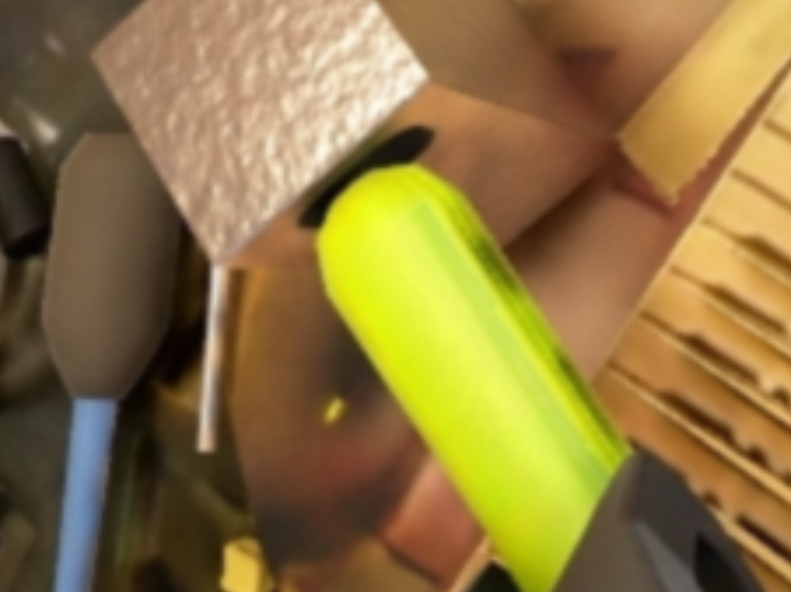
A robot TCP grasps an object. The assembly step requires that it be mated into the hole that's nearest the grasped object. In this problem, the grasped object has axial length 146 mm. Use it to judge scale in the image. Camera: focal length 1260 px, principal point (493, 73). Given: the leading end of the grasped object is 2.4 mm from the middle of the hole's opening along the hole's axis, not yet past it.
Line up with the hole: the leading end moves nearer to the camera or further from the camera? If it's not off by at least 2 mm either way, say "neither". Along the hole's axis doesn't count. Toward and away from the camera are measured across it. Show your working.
Leading end at (360, 190), hole at (367, 179)
Gap along the axis ≈ 2.4 mm
Pushed straight in, it lands at (352, 177)
Its miss has a component of 8.9 px nearer to the camera
Scale that way ≈ 2.31 px/mm
Offset = 8.9 / 2.31 = 3.9 mm
So: further

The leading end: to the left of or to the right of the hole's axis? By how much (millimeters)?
left, 1.7 mm

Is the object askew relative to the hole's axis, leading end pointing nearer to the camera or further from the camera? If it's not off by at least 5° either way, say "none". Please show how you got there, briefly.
If it were straight, the object would be seen about 70° from end-on
It's seen about 69° from end-on
Its back end leans 70 - 69 = 1° nearer to the camera, so its leading end points further from the camera
So: none

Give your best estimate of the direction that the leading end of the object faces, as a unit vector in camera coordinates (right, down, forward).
[-0.55, -0.74, 0.38]

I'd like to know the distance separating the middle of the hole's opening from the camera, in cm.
19.2 cm

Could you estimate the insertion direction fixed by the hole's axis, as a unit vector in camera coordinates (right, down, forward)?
[-0.55, -0.76, 0.35]
